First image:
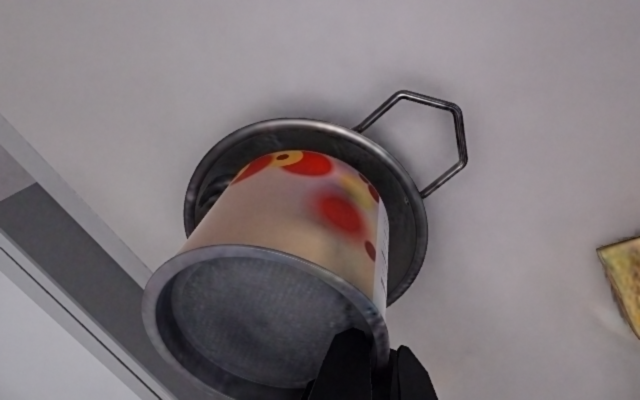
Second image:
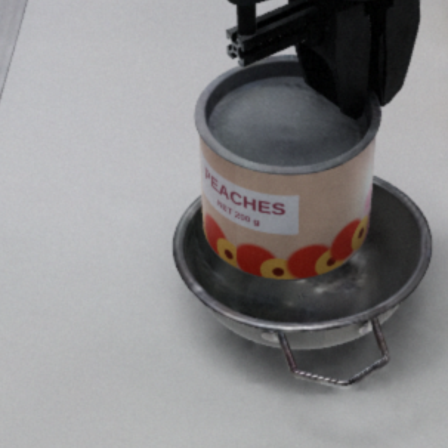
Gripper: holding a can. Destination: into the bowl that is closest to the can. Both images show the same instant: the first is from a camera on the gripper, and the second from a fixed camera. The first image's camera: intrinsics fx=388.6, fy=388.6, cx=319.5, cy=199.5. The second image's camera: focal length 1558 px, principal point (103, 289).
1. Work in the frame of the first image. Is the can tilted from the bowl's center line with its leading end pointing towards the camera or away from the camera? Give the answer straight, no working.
Towards
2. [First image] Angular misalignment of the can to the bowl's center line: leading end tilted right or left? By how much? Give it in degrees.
1° right
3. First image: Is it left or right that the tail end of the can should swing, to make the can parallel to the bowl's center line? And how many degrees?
1° right
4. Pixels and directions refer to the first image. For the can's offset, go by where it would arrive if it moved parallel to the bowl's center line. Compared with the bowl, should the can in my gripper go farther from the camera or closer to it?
It should go farther from the camera.
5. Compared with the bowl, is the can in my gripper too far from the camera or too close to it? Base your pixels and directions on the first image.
It's too close to the camera.
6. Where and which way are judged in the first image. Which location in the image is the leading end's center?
(304, 225)
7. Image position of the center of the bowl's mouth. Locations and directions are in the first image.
(301, 238)
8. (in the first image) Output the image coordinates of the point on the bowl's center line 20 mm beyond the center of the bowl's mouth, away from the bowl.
(291, 269)
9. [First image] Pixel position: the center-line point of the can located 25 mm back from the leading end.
(289, 269)
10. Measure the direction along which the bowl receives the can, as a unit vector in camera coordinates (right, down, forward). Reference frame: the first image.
[0.13, -0.47, 0.87]
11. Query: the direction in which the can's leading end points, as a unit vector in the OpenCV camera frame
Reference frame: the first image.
[0.17, -0.52, 0.84]
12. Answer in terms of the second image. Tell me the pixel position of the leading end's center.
(285, 222)
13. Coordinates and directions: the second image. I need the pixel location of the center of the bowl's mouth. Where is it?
(301, 240)
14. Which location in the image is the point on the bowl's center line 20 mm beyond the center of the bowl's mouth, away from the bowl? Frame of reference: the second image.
(301, 200)
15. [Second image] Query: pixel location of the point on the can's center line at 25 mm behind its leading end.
(286, 174)
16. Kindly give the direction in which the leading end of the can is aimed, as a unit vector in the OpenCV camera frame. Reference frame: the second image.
[0.07, 0.69, 0.72]
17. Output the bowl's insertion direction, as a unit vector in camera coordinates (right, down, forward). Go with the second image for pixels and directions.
[0.09, 0.74, 0.67]
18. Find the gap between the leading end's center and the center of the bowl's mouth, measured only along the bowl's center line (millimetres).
3.6
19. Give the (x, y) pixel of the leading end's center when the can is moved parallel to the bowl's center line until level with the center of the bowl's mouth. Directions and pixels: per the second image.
(285, 229)
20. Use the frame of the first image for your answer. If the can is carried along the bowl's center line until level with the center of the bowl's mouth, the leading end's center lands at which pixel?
(306, 220)
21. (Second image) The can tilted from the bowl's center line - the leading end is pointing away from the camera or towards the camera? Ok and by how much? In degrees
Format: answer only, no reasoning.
4° away
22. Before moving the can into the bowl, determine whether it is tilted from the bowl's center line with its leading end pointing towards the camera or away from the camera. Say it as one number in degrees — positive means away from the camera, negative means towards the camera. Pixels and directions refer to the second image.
4
